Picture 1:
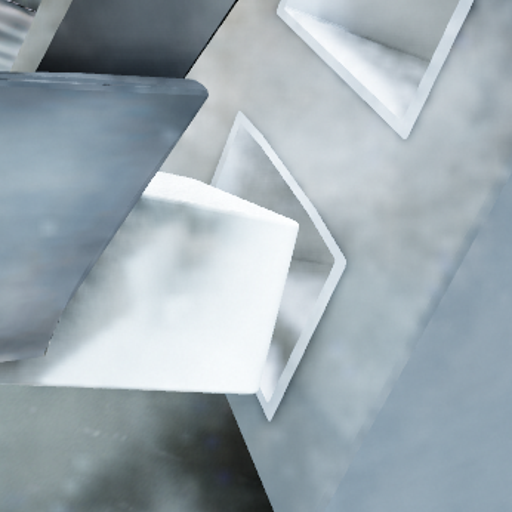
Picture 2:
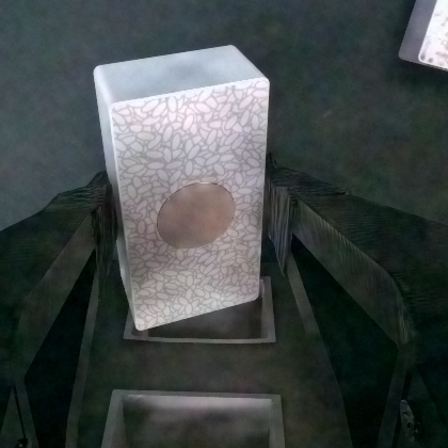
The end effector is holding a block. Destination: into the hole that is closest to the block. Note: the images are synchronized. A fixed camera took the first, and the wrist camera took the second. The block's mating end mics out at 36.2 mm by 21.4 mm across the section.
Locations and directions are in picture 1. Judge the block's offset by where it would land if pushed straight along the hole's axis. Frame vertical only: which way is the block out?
Toward the bottom
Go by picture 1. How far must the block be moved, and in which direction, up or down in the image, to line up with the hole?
3.9 mm up
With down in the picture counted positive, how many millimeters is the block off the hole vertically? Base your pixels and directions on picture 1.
3.9 mm
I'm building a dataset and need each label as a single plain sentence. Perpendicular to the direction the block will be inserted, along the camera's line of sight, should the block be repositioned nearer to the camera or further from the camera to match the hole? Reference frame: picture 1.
It should be repositioned further from the camera.
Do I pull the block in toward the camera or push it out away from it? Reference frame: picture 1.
Push it out away from the camera, 1.8 mm.
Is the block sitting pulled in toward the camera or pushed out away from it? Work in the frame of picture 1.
Pulled in toward the camera, 1.8 mm.
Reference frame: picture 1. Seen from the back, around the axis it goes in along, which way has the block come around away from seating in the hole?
Counterclockwise
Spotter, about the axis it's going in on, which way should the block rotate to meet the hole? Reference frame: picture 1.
Clockwise
